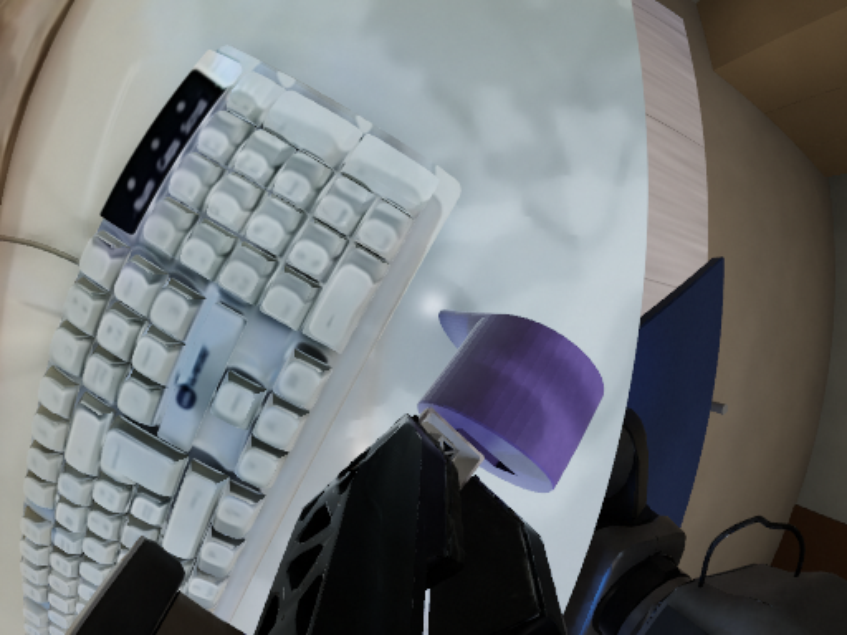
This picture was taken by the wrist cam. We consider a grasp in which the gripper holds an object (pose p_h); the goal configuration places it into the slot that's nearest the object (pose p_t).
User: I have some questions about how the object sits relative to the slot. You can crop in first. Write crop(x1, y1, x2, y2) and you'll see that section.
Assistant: crop(350, 330, 570, 550)
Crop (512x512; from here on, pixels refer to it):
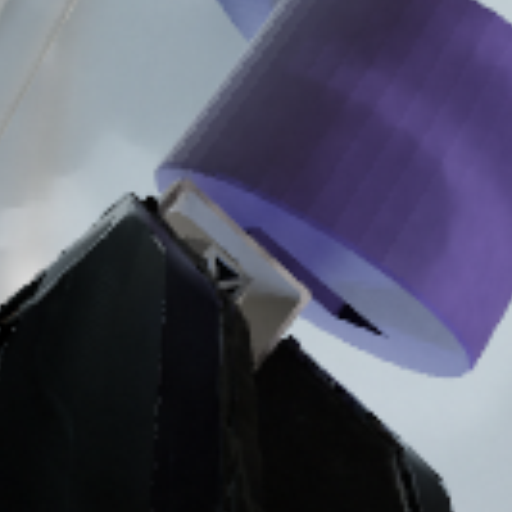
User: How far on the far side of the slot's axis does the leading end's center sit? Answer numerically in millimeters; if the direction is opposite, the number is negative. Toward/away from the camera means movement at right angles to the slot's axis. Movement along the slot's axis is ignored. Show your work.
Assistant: Leading end at [234, 234], slot at [306, 281]
Gap along the axis ≈ 0.6 mm
Pushed straight in, it lands at [237, 230]
Its miss has a component of 4.2 px to the near side
Scale that way ≈ 1.77 px/mm
Offset = 4.2 / 1.77 = 2.4 mm
=> -2.4
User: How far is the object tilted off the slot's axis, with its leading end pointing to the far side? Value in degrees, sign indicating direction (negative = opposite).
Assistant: 1
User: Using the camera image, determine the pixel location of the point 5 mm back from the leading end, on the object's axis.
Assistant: [210, 266]
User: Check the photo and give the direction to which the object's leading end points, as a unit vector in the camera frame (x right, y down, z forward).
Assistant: [0.61, -0.69, 0.40]
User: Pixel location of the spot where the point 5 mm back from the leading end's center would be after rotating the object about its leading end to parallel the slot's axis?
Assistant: [211, 267]
